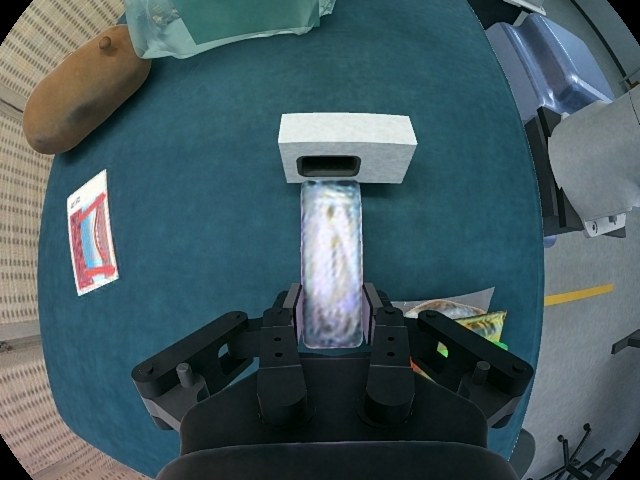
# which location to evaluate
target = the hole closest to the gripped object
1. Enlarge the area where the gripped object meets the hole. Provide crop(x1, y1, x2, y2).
crop(180, 130, 480, 430)
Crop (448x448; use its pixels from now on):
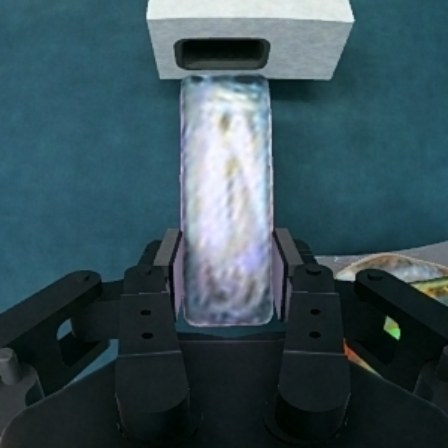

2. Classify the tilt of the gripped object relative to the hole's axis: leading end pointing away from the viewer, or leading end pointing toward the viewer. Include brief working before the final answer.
Leading end at (223, 79)
50 mm back along its center line: (226, 191)
If it were straight, that would be at (225, 185)
The difference has a component of 7.3 px away from the viewer
At about 0.82 px/mm, that's 7.3 / 0.82 = 8.9 mm
Its rear end leans asin(8.9 / 50) = 10° that way, so its leading end points toward the viewer
So: toward

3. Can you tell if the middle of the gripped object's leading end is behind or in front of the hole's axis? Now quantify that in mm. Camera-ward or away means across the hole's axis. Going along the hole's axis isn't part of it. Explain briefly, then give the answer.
Leading end at (223, 79), hole at (221, 54)
Gap along the axis ≈ 14.7 mm
Pushed straight in, it lands at (223, 54)
Its miss has a component of 0.4 px toward the viewer
Scale that way ≈ 1.34 px/mm
Offset = 0.4 / 1.34 = 0.3 mm
So: 0.3 mm in front

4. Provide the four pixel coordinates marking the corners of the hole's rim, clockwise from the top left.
(178, 40), (265, 40), (261, 68), (182, 68)

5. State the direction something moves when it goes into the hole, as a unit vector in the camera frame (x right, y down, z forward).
[0.00, -0.92, 0.39]

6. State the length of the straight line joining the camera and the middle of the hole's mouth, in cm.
18.2 cm

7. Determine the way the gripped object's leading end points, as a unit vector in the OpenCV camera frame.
[-0.01, -0.98, 0.22]

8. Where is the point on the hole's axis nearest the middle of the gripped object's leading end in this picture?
(222, 80)
